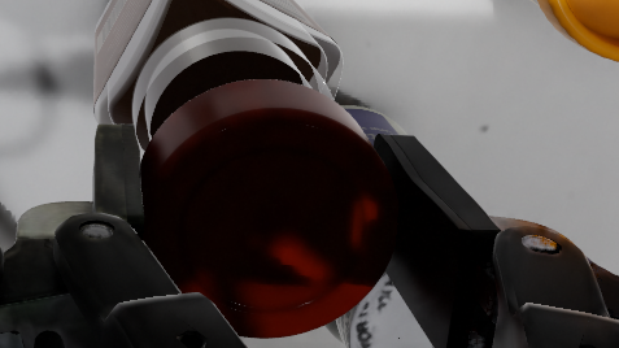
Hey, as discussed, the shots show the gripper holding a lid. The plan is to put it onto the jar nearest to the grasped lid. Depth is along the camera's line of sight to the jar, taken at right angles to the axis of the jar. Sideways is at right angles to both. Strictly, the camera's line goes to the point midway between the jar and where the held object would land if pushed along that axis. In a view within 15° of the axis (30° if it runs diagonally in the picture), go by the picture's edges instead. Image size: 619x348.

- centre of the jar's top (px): (237, 136)
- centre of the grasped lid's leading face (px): (255, 190)
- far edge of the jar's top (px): (273, 224)
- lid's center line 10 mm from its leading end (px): (266, 219)
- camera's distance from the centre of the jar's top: 17.2 cm
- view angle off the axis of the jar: 22.7°
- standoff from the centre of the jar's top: 4.7 mm
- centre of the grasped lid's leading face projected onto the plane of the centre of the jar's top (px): (251, 180)
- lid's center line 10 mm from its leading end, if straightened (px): (265, 215)
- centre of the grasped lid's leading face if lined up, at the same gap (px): (241, 145)
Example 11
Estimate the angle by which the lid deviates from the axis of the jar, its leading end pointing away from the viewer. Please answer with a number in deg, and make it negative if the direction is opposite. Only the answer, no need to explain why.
-4.6
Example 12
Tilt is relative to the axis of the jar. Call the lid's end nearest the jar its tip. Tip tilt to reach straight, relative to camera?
4.6° away from the camera.
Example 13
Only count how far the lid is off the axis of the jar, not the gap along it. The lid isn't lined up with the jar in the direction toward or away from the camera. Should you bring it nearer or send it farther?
Nearer
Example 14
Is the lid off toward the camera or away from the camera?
away from the camera
